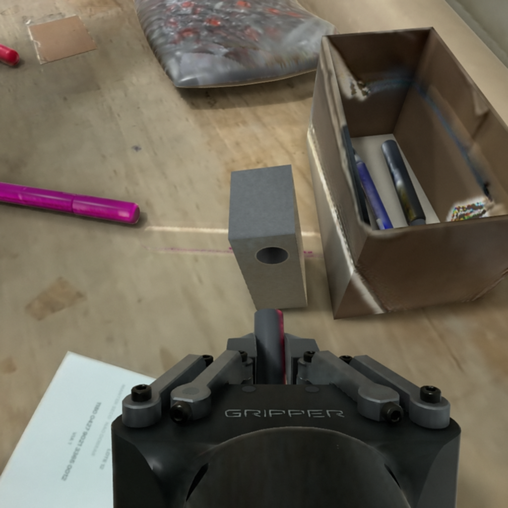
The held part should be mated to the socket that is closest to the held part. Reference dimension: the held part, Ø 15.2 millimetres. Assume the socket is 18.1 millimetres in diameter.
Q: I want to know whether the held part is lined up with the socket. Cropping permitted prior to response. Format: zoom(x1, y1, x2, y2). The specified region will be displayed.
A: zoom(160, 210, 360, 410)
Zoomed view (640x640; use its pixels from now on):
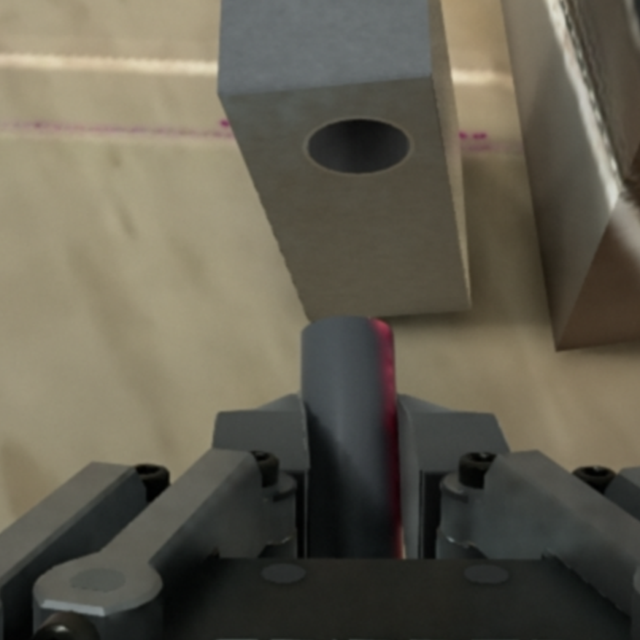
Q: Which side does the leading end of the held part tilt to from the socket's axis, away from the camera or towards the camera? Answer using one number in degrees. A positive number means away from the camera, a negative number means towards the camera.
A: 1
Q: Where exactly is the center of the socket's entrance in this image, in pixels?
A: [358, 147]
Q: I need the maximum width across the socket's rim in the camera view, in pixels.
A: 103
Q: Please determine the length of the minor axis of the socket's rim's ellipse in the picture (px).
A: 55
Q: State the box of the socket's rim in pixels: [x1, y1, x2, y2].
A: [307, 118, 409, 173]
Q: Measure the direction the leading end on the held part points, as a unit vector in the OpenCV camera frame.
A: [0.00, -0.83, 0.55]
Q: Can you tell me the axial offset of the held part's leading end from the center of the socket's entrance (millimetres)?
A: 36.4
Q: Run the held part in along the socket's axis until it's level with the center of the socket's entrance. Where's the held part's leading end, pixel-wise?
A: [344, 147]
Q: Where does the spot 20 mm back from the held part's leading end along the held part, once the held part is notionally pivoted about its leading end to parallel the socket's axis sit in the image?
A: [348, 455]
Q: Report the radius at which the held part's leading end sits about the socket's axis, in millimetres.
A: 2.5
